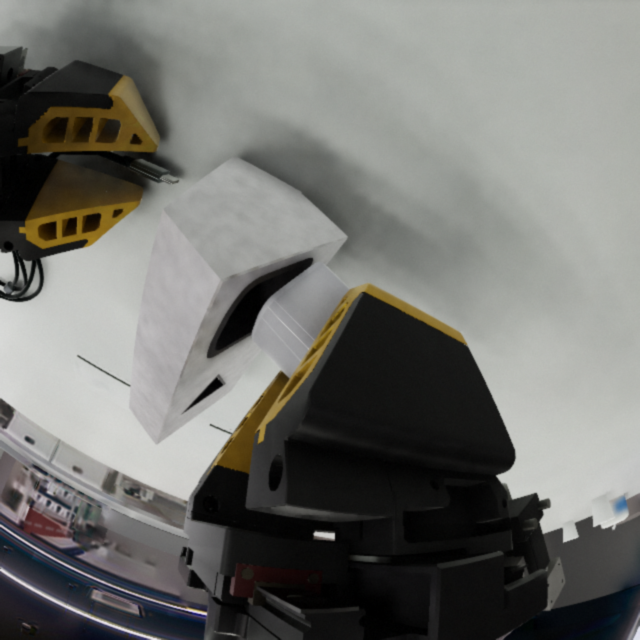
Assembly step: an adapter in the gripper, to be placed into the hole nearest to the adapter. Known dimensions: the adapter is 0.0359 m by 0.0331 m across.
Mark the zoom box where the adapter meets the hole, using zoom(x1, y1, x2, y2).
zoom(120, 170, 340, 390)
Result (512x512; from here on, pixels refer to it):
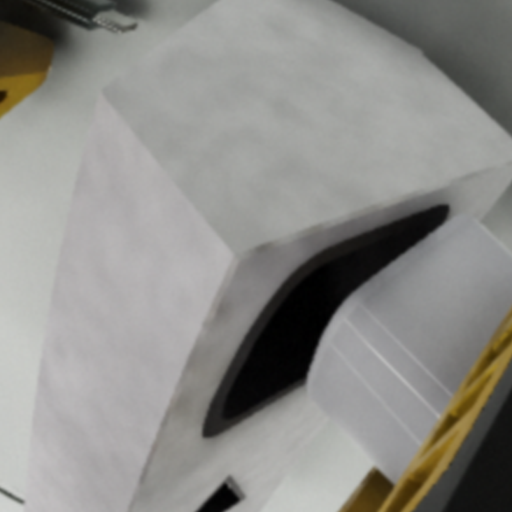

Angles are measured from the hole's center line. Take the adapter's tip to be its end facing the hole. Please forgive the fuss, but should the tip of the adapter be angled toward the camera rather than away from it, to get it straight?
No

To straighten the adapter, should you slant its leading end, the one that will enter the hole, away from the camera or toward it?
away

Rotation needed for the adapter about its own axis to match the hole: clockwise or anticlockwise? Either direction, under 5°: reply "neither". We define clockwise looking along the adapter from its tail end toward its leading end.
Clockwise

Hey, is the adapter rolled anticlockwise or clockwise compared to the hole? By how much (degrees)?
Anticlockwise, 20.2°

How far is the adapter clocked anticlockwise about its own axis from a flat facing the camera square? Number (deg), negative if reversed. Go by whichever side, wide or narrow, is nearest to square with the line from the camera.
-29.3

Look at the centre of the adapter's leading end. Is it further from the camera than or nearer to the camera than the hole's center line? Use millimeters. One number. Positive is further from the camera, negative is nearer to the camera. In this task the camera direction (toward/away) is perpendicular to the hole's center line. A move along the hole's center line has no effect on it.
0

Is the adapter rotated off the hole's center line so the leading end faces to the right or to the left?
Left

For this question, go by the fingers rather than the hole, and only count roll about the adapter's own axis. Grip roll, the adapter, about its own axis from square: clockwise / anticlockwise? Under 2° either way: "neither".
Anticlockwise

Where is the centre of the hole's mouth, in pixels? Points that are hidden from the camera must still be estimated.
(324, 323)

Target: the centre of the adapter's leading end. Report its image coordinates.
(379, 303)

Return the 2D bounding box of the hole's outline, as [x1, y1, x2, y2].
[221, 223, 427, 419]

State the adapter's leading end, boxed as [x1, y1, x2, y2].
[301, 208, 463, 388]

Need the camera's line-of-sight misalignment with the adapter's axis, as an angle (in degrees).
78.4°

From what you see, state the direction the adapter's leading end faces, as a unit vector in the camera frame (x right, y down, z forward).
[-0.70, -0.71, 0.08]

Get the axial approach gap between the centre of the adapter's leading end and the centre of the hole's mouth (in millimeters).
4 mm

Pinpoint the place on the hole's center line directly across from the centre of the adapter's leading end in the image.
(339, 341)
